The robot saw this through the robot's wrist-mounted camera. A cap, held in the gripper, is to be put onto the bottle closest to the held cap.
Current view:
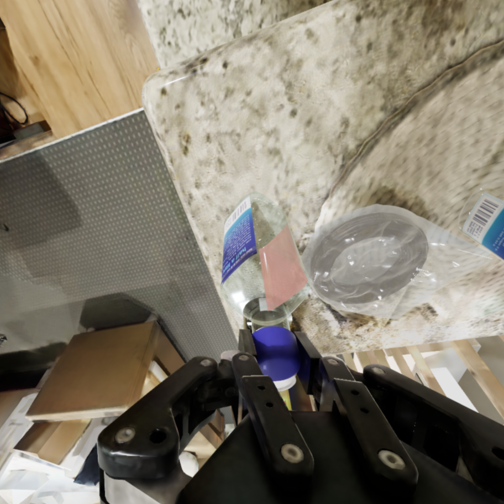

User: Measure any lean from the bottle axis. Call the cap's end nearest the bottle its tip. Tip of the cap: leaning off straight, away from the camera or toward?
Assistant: Away

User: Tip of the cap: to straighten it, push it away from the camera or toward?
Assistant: Toward

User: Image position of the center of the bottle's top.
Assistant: (271, 337)

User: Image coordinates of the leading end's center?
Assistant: (271, 342)

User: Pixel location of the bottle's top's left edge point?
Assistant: (252, 339)

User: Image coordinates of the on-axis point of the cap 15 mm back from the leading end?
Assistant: (274, 362)

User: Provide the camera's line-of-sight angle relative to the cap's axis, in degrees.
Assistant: 51°

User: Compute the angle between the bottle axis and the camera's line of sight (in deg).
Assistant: 54°

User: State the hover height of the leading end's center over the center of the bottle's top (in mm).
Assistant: 3.7 mm

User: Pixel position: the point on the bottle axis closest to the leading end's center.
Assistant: (272, 341)

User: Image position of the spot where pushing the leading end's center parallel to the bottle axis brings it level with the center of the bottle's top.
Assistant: (271, 337)
